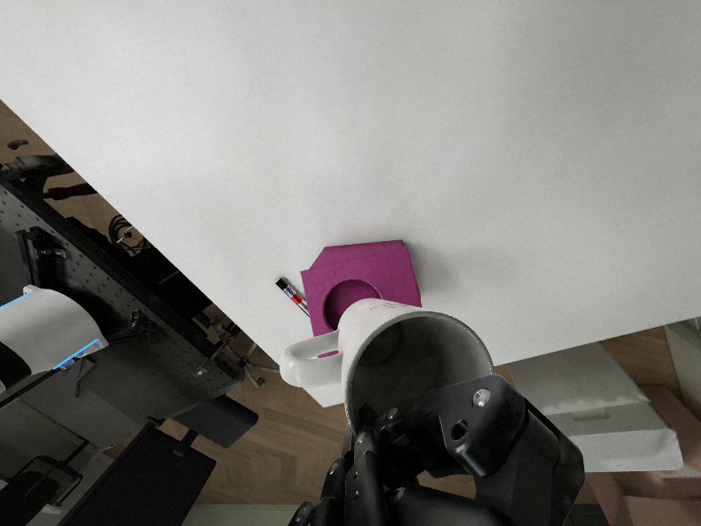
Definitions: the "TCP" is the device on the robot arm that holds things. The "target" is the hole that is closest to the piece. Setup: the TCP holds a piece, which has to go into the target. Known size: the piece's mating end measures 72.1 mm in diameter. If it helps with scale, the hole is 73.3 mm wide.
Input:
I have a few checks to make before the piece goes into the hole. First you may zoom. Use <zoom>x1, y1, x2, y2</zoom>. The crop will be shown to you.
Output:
<zoom>290, 250, 480, 440</zoom>
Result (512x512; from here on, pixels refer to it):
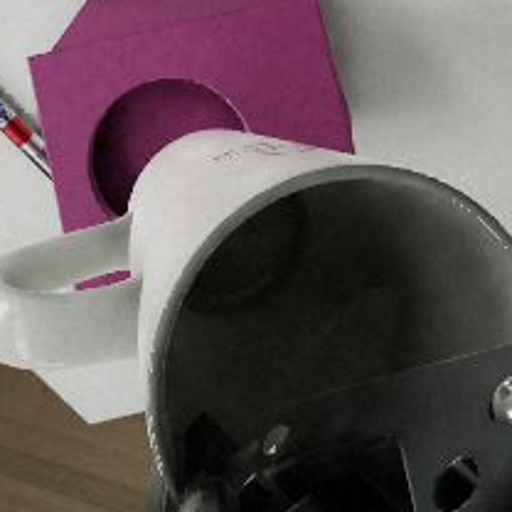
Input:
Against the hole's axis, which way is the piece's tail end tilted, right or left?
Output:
Right
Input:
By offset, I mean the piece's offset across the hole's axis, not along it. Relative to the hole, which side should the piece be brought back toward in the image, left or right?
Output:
Left
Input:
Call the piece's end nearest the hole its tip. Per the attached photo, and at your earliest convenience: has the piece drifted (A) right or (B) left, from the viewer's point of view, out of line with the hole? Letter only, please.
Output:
A
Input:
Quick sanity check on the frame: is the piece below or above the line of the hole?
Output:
Below
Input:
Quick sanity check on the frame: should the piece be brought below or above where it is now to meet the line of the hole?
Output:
Above
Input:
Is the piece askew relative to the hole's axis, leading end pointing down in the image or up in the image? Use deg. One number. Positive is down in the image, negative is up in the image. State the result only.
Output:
-3
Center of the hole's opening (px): [171, 161]
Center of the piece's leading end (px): [217, 220]
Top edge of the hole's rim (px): [171, 76]
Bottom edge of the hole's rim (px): [171, 247]
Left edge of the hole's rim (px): [87, 161]
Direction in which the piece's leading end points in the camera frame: [-0.14, 0.03, 0.99]
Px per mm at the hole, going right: 2.3
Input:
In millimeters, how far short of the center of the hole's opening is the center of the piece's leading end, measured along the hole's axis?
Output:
Unclear when looking along the axis: about 19 to 49 mm. A look from the side would settle it.
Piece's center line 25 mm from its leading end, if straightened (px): [221, 234]
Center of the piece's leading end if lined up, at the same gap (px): [170, 170]
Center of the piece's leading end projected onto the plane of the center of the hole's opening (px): [212, 205]
